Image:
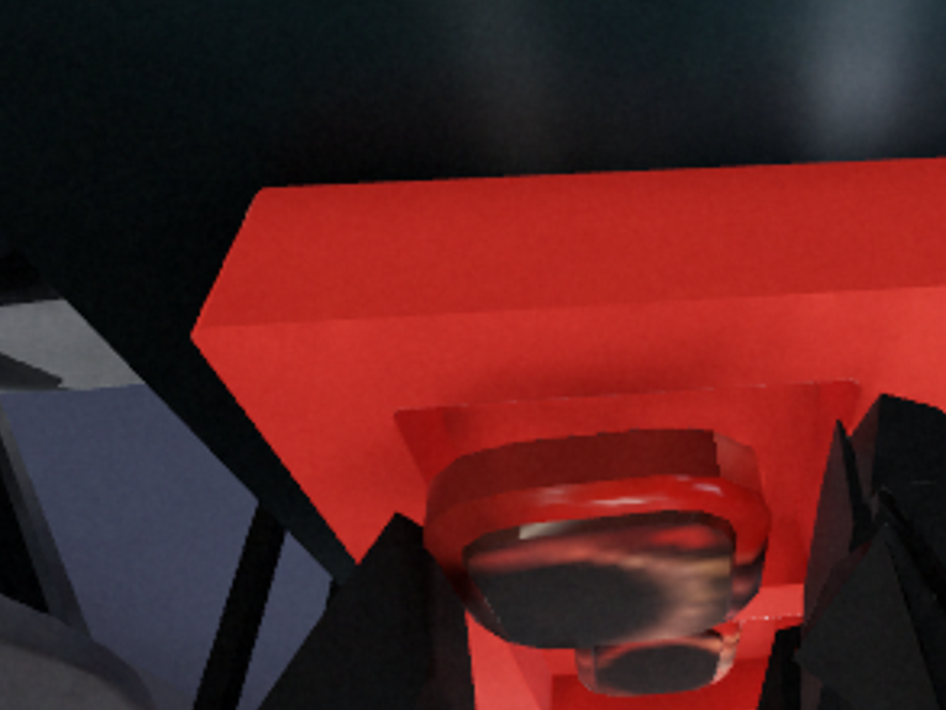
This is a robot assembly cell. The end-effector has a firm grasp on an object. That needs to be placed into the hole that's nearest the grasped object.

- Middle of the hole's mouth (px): (644, 516)
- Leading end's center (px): (606, 511)
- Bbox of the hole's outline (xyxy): [389, 373, 870, 615]
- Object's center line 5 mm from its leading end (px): (609, 554)
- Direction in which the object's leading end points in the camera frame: [-0.10, -0.79, 0.61]
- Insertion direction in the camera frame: [-0.09, -0.74, 0.67]
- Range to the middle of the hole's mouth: 10.3 cm
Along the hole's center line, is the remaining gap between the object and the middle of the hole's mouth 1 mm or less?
No
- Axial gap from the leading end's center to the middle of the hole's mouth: 8.6 mm
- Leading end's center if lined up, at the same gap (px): (648, 576)
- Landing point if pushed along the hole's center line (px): (604, 446)
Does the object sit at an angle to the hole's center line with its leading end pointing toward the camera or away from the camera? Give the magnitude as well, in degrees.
Toward, 4°
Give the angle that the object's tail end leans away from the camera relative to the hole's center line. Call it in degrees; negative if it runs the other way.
4
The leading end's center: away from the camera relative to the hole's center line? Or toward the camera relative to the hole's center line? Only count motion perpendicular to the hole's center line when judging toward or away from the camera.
Toward
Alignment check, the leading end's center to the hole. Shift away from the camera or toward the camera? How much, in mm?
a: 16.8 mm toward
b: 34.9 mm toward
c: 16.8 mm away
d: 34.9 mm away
c
